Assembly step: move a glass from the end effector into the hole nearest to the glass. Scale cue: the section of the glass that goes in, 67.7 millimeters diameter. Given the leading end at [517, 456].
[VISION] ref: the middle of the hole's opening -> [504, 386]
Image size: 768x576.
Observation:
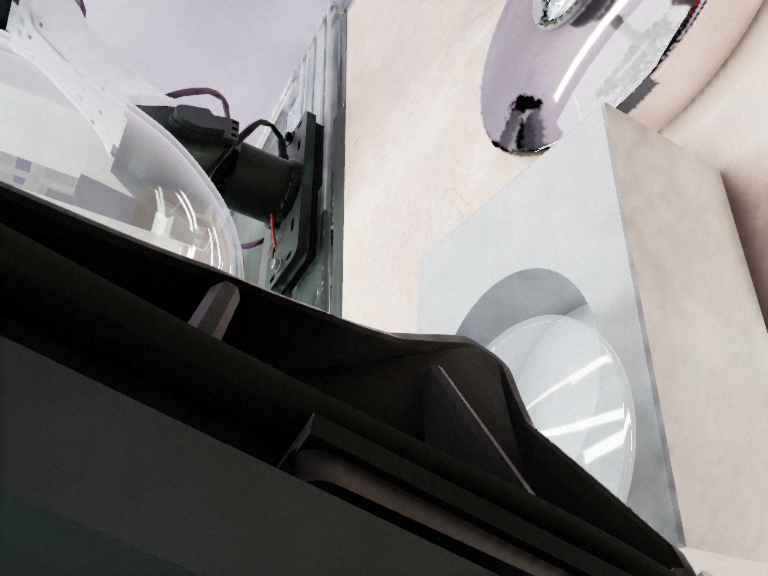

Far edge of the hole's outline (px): [440, 373]
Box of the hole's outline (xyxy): [434, 267, 600, 517]
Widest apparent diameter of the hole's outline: 254 px
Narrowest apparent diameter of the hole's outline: 158 px
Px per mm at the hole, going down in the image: 3.6
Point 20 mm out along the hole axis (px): [444, 368]
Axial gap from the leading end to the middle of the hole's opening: 11.6 mm
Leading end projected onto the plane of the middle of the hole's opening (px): [555, 466]
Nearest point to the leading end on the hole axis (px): [470, 376]
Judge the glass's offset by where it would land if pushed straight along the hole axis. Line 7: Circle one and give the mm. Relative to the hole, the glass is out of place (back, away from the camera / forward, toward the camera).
Forward, toward the camera, 26.5 mm
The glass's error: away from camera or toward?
Toward the camera.
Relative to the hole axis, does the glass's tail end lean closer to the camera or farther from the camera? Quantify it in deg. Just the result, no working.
Farther, 2°
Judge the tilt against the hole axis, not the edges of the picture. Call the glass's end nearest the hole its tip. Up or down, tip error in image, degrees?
Down 4°
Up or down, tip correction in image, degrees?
Up 4°
